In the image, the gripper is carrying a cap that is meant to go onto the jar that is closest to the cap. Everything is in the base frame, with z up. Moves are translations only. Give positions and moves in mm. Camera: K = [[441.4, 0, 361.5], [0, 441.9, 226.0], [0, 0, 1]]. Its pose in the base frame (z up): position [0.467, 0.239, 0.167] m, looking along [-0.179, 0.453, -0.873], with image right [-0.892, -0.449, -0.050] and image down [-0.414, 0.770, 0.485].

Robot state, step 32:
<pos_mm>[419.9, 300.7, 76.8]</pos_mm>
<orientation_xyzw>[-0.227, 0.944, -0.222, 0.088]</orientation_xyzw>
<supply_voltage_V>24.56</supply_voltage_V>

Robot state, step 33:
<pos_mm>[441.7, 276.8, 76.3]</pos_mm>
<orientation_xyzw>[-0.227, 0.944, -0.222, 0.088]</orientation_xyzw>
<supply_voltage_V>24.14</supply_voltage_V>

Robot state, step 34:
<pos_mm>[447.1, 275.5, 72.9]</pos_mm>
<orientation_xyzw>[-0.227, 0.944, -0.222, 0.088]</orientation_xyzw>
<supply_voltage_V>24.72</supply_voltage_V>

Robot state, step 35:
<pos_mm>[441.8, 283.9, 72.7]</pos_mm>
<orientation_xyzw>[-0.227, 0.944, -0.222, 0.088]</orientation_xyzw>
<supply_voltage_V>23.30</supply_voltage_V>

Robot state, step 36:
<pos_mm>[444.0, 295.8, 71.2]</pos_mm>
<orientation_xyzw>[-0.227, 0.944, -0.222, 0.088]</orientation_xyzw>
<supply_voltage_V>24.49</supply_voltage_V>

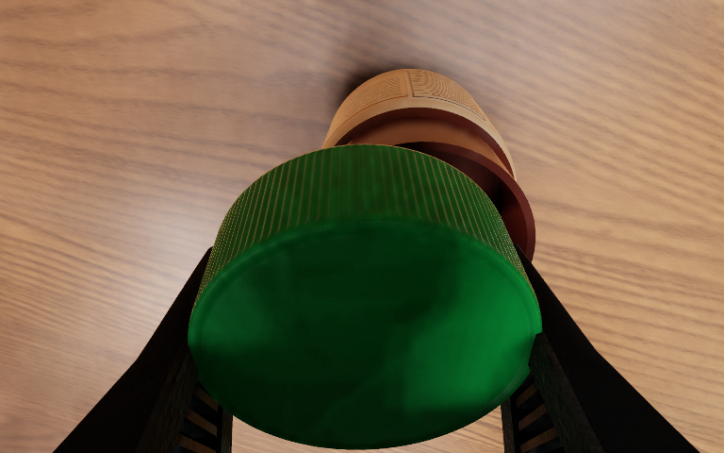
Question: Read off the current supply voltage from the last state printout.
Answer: 24.49 V
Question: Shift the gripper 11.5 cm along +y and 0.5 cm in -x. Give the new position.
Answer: [439.0, 410.8, 71.2]
